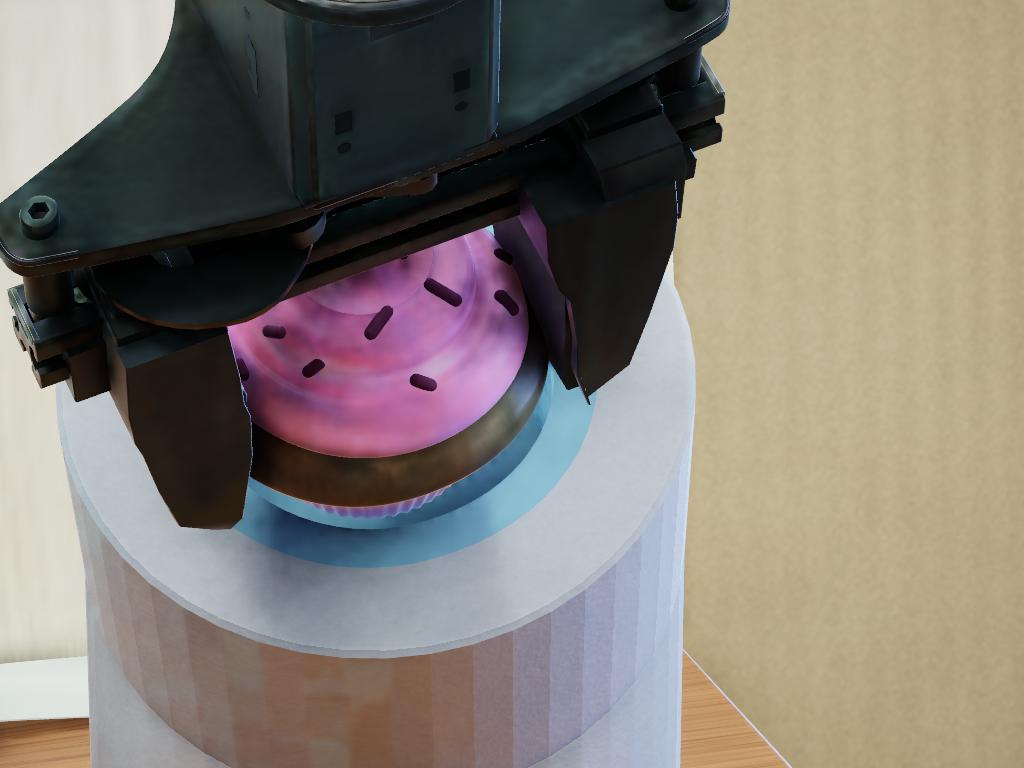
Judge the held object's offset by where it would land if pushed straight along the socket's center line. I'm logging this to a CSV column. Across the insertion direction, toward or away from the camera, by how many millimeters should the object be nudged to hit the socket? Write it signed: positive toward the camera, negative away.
-11

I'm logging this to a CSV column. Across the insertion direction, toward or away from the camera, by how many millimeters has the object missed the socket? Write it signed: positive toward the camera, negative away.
11

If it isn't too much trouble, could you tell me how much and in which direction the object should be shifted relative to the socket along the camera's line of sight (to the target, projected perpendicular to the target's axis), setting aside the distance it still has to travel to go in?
11 mm away from the camera

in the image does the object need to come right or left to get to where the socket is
right

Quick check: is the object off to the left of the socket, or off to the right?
It's off to the left.
